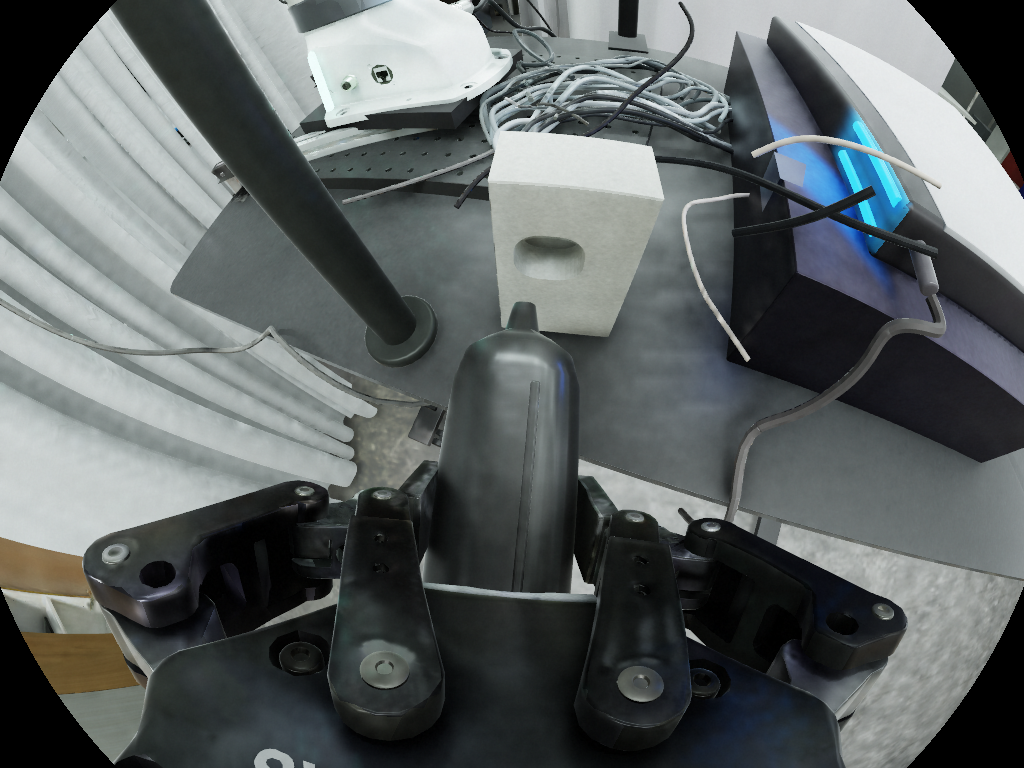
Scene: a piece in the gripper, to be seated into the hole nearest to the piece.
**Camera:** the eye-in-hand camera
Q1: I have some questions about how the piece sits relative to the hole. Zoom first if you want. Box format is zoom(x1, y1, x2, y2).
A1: zoom(240, 150, 710, 620)
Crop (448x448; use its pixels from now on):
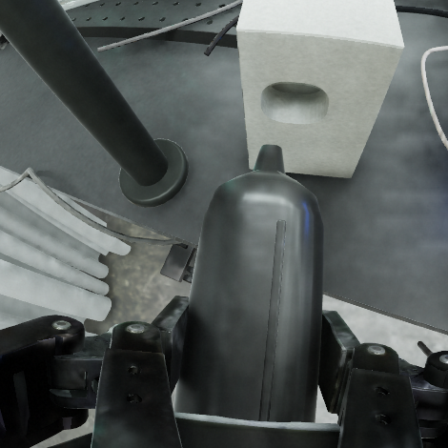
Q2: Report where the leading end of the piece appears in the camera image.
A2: [271, 150]
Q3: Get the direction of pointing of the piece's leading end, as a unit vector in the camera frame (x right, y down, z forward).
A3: [0.09, -0.91, 0.39]
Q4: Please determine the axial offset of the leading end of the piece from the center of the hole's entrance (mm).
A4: 29.0 mm
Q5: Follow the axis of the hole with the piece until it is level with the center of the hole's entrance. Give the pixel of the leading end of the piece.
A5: [276, 99]
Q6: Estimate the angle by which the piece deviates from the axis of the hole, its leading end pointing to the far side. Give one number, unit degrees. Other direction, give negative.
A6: 3
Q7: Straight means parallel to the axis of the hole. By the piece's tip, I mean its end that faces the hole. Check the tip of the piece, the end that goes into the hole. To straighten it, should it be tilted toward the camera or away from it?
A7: Toward the camera
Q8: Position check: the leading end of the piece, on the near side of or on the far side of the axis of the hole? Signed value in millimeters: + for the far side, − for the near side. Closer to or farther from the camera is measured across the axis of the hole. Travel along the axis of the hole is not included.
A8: -2.4
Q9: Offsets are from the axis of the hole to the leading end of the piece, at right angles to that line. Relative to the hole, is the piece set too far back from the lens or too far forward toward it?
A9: Too far forward toward the lens, 2.4 mm.
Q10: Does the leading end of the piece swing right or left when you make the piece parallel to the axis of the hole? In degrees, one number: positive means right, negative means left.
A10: 1
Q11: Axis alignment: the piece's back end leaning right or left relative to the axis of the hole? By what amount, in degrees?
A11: right, 1°
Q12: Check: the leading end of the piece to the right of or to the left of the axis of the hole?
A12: left
